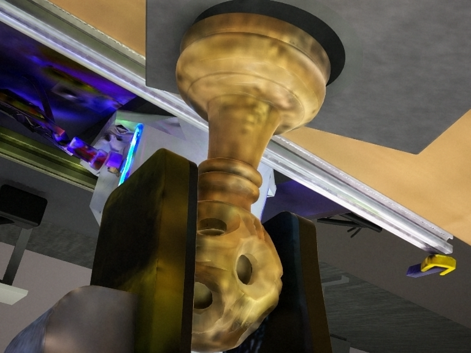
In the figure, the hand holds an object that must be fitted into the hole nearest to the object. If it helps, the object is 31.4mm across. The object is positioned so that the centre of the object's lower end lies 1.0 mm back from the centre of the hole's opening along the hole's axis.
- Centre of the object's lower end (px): (254, 62)
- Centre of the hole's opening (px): (266, 53)
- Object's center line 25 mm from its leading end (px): (232, 169)
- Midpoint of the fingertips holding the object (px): (212, 208)
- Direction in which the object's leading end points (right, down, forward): [0.19, -0.90, 0.39]
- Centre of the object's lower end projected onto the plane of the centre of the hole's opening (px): (255, 58)
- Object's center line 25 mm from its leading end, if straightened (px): (230, 170)
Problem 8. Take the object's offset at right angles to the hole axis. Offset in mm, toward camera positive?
-2.4 mm
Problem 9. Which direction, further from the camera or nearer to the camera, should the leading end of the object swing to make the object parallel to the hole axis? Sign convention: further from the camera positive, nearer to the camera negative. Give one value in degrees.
-0.7
